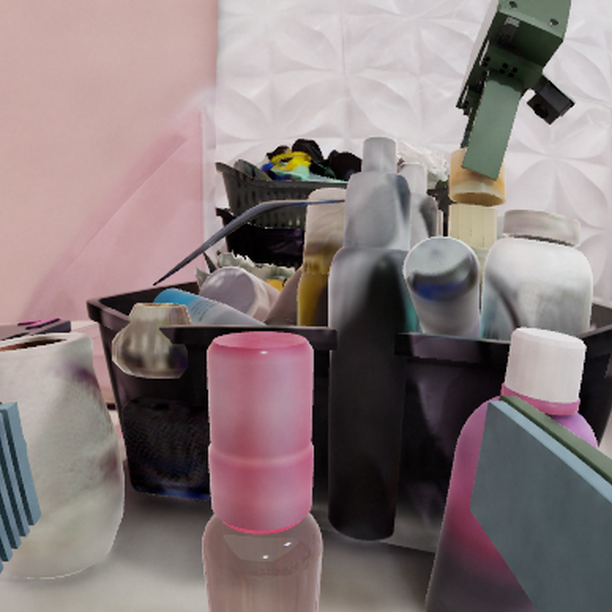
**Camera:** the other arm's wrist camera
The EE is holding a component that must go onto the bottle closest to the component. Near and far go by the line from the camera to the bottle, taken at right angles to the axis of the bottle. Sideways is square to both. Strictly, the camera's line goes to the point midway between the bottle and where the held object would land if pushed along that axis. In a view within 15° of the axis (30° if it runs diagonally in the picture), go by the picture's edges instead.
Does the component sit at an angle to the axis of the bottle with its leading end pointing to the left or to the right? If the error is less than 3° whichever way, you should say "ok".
ok
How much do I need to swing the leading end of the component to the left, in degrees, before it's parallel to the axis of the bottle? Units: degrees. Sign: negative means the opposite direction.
1
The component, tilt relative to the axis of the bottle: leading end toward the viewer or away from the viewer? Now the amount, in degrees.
toward, 7°
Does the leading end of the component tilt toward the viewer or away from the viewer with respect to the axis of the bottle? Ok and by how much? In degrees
toward, 7°
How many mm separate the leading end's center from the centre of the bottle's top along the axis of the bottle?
5.4 mm
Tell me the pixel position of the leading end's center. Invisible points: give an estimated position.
(477, 199)
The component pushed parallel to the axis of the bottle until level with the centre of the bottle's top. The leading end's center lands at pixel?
(477, 207)
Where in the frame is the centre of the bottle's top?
(473, 207)
